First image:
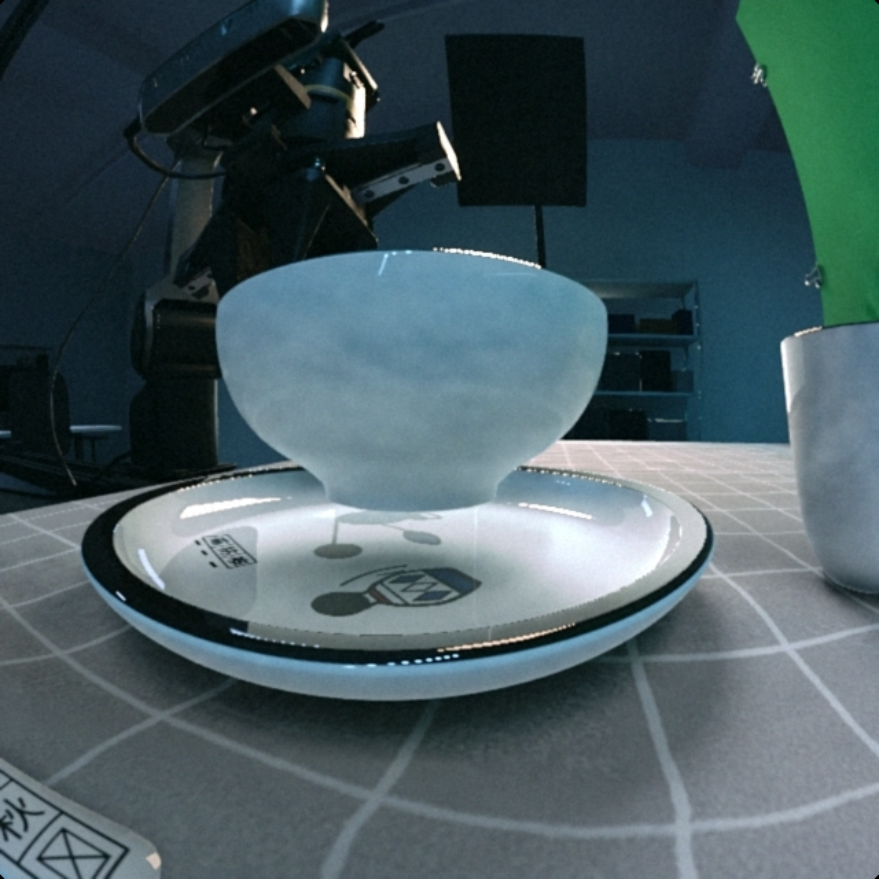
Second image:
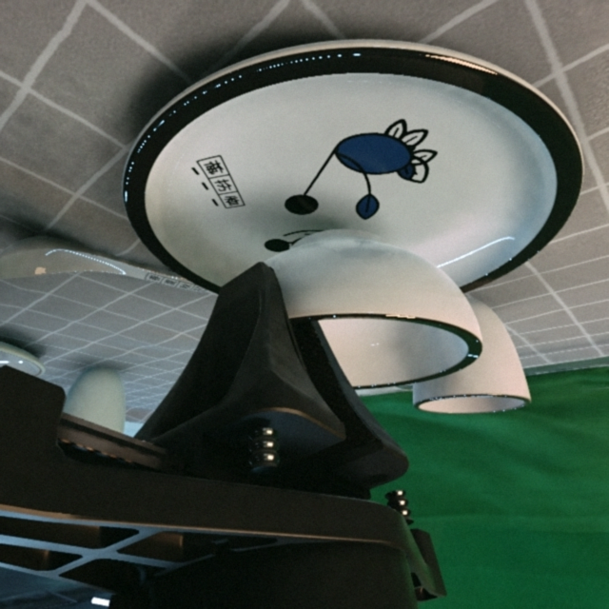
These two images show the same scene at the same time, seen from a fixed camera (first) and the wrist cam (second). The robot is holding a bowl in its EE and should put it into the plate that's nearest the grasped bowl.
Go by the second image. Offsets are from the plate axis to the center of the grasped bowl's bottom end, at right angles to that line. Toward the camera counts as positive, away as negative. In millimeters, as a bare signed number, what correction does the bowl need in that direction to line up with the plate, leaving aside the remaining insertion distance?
11.4
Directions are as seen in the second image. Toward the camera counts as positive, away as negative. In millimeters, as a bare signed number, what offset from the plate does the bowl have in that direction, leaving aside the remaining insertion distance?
-11.4
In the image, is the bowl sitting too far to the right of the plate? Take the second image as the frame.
No
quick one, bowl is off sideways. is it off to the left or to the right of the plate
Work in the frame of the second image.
to the left
